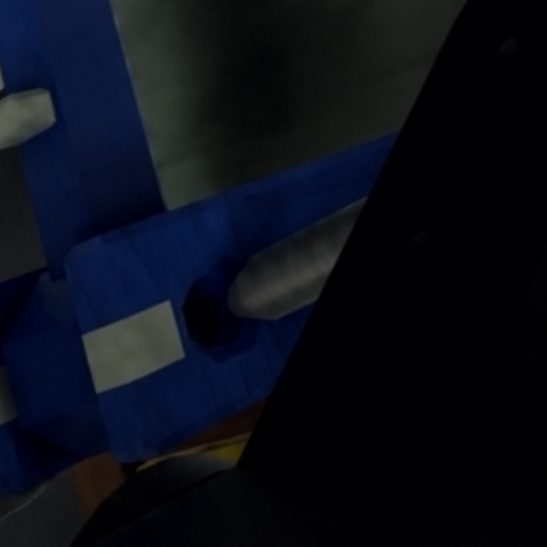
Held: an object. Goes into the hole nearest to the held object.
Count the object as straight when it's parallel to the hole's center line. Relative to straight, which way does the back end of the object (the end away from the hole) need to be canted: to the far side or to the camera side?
Camera side
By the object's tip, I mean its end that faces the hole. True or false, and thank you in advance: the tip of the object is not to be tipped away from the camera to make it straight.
False
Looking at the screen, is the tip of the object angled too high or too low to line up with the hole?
Too low
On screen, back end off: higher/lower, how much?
Higher, 5°
